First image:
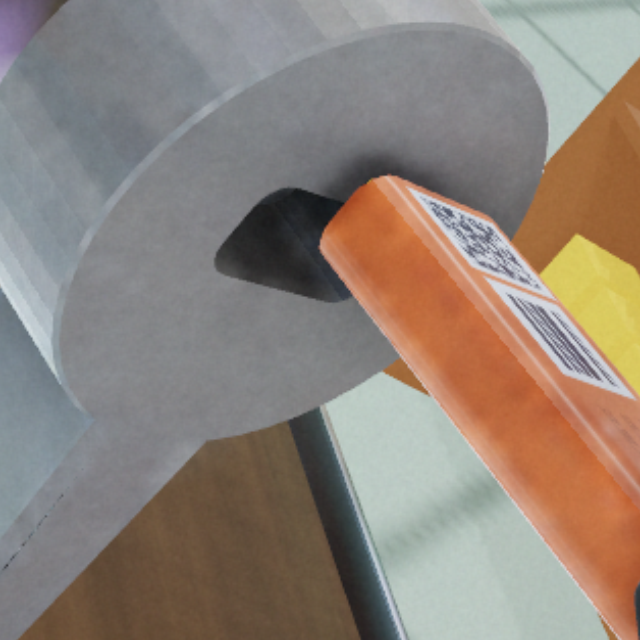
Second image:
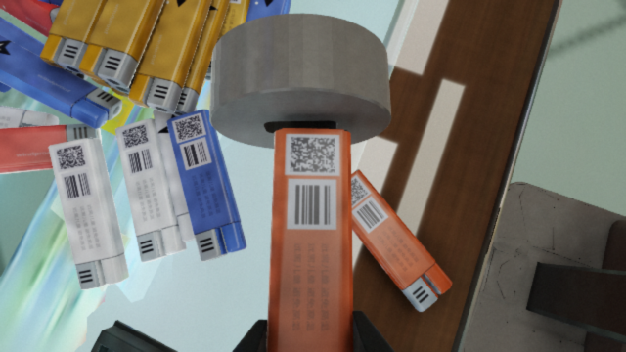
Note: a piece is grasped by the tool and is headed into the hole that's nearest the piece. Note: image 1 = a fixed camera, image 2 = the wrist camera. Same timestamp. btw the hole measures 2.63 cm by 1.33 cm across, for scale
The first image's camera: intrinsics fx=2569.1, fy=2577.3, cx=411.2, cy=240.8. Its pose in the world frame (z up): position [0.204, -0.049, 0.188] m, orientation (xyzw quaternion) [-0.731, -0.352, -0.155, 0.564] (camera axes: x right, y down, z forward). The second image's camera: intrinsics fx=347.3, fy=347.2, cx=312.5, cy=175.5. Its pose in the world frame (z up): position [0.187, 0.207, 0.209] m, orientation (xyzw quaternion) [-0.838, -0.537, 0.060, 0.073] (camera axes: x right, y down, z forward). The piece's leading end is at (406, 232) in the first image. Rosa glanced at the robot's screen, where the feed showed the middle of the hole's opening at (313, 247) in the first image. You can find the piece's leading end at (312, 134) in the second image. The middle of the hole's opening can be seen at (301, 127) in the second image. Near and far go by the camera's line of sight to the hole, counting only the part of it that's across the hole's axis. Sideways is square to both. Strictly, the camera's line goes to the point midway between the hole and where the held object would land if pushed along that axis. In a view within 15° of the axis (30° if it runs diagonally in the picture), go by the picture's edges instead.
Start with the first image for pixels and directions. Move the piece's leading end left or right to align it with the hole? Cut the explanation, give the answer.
Left
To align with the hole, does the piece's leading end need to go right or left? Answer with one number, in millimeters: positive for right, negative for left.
-9.4
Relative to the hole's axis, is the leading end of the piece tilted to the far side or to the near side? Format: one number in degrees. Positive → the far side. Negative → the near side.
2
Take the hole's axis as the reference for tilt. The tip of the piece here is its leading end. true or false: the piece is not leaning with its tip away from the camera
false
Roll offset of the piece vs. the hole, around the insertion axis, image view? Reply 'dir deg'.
cw 3
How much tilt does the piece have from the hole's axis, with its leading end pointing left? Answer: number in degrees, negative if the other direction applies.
2
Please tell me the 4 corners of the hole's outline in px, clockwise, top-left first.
(275, 181), (418, 226), (347, 307), (200, 269)
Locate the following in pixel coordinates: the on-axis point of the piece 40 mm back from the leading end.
(607, 482)
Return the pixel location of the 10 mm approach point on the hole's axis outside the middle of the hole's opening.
(357, 308)
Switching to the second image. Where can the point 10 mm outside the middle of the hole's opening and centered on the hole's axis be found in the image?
(301, 154)
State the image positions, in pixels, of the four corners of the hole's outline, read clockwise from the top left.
(262, 121), (338, 120), (336, 132), (267, 133)
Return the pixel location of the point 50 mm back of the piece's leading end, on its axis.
(310, 290)
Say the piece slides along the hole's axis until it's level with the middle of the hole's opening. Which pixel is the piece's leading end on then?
(312, 119)
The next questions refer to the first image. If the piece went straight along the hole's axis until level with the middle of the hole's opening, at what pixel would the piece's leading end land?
(381, 200)
